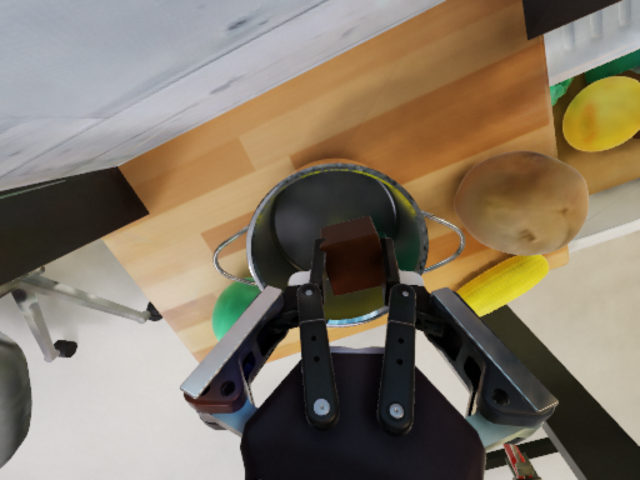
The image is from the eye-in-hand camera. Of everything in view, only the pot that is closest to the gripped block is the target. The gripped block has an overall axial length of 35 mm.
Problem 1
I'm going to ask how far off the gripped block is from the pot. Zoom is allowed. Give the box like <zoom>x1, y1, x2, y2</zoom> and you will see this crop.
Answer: <zoom>120, 80, 450, 410</zoom>
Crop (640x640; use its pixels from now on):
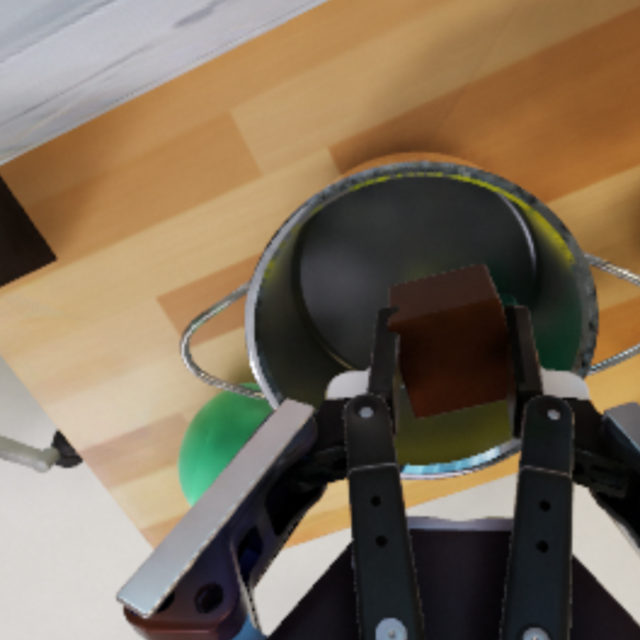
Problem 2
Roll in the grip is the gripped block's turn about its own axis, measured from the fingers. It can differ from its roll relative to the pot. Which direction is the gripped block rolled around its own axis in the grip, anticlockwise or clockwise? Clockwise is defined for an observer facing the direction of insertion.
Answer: Anticlockwise
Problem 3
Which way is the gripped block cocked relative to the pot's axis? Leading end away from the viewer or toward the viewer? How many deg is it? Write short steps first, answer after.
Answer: If it were straight, the gripped block would be seen about 25° from end-on
It's seen about 24° from end-on
Its tail end leans 25 - 24 = 1° toward the viewer, so its leading end points away from the viewer
Answer: Away, 1°
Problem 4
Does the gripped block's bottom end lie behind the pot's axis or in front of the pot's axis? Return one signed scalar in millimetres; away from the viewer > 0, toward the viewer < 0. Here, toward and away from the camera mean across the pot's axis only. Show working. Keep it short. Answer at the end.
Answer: Leading end at (446, 316), pot at (420, 340)
Gap along the axis ≈ 0.7 mm
Pushed straight in, it lands at (446, 316)
Its miss has a component of 20.7 px toward the viewer
Scale that way ≈ 2.47 px/mm
Offset = 20.7 / 2.47 = 8.4 mm
Answer: -8.4
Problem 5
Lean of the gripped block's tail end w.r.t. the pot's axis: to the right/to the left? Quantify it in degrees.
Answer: 0°
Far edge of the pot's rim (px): (439, 472)
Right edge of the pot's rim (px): (588, 318)
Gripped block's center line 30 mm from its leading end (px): (454, 355)
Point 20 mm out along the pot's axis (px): (422, 367)
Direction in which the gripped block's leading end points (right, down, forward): [0.01, -0.40, 0.92]
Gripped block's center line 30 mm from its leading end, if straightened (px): (454, 356)
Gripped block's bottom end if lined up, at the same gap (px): (420, 341)
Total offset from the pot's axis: 13.5 mm
